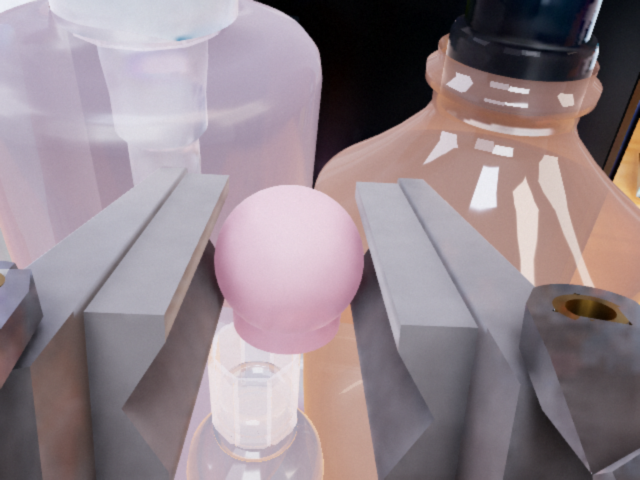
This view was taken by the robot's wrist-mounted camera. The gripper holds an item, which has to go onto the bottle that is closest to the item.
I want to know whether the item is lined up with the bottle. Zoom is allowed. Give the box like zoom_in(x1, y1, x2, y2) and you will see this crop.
zoom_in(140, 180, 440, 480)
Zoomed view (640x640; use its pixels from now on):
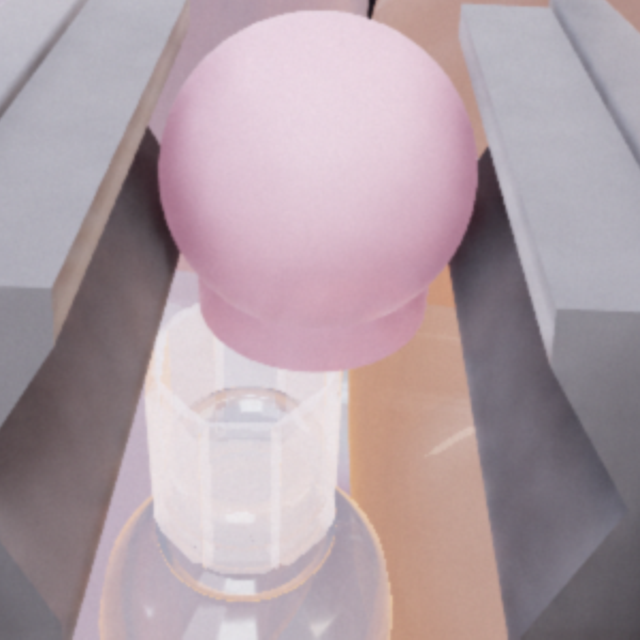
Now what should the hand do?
Tilt the item's upper end 8° to the near side, pivoting on its leading end. Move the item 0.0058 m left and 0.0029 m to the far side. Then slide it straight on.
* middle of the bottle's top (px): (246,357)
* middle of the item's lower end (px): (313,298)
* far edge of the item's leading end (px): (311,233)
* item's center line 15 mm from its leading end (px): (320,148)
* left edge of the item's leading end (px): (198,297)
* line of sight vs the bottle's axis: 42°
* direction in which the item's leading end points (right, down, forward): [-0.06, 0.86, 0.51]
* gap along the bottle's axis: 0.0107 m
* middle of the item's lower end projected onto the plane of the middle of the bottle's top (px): (309,382)
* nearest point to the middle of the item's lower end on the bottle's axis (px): (245,274)
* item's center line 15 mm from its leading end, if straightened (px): (318,163)
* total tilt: 8°
